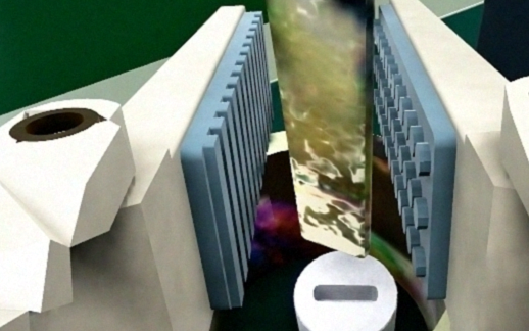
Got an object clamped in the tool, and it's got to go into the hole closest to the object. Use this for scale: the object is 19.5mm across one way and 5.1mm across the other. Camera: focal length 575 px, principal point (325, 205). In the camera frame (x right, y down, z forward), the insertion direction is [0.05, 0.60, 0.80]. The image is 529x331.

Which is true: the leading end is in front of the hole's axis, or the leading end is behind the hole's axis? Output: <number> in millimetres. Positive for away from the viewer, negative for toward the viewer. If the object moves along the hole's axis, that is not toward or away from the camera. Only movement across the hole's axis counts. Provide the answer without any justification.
-0.5
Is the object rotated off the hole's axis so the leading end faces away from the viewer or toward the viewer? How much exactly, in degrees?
1° away
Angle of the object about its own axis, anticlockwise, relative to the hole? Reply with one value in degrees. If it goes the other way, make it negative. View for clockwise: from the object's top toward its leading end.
-22
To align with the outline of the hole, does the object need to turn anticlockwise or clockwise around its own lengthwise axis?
anticlockwise
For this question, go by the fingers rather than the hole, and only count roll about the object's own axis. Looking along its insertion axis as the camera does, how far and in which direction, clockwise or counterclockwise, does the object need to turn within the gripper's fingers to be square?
It needs to turn 26° counterclockwise in the fingers.
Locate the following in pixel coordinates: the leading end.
(335, 243)
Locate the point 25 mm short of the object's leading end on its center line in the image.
(331, 186)
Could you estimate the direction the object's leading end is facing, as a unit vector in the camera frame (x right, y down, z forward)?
[0.05, 0.60, 0.80]
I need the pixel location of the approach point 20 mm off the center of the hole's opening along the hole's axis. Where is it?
(343, 259)
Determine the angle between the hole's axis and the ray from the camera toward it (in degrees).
29
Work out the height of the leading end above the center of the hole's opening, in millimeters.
29.2
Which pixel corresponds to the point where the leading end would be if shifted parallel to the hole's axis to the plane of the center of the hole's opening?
(339, 295)
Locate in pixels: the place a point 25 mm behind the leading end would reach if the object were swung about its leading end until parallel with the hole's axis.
(332, 186)
